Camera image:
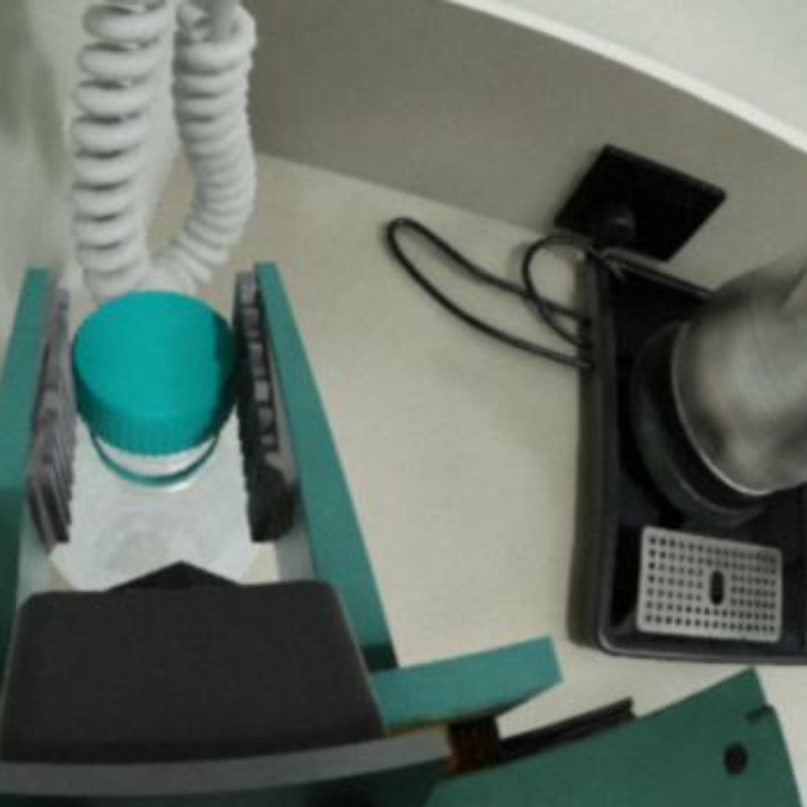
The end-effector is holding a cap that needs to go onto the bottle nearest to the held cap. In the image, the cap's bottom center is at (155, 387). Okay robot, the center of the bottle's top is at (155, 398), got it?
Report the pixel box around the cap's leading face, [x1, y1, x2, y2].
[73, 326, 237, 457]
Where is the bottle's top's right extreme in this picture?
(222, 400)
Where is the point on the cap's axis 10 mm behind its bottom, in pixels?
(155, 353)
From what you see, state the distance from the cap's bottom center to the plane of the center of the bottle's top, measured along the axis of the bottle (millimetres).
10.2
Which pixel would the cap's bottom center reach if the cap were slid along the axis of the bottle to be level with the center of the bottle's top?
(154, 406)
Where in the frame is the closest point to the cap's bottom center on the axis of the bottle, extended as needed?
(156, 378)
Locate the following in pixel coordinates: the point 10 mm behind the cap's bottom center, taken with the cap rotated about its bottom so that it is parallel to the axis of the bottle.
(155, 365)
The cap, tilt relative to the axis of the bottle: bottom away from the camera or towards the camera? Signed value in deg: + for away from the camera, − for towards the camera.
-14
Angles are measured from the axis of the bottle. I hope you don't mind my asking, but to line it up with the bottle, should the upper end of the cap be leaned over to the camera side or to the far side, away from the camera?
Camera side
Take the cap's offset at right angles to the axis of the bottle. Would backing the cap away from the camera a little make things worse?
No
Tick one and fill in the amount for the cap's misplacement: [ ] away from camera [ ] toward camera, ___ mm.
Toward camera, 1.8 mm
